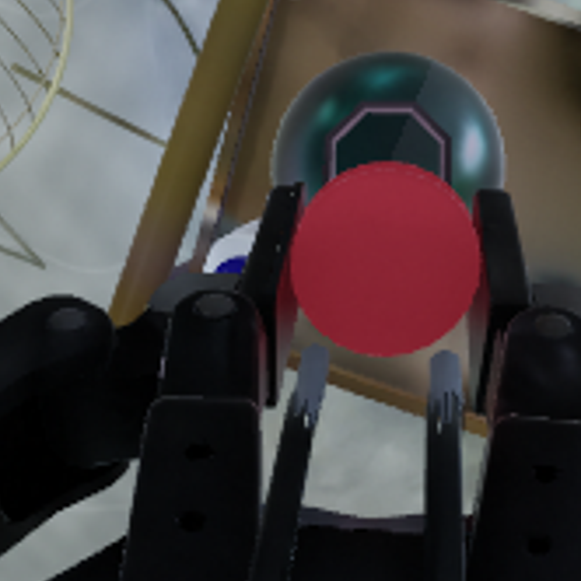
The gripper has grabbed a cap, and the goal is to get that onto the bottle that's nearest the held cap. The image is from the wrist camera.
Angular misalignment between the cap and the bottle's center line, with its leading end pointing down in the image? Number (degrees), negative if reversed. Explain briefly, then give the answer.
Leading end at (385, 252)
20 mm back along its center line: (385, 264)
If it were straight, that would be at (384, 265)
The difference has a component of 0.7 px up in the image
At about 6.33 px/mm, that's 0.7 / 6.33 = 0.1 mm
Its rear end leans asin(0.1 / 20) = 0° that way
Answer: 0
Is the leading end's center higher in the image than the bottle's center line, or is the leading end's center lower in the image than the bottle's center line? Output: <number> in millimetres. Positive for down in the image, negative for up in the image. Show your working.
Leading end at (385, 252), bottle at (388, 164)
Gap along the axis ≈ 7.6 mm
Pushed straight on, it lands at (386, 248)
Its miss has a component of 84.5 px down in the image
Scale that way ≈ 5.27 px/mm
Offset = 84.5 / 5.27 = 16.0 mm
Answer: 16.0
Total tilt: 1°
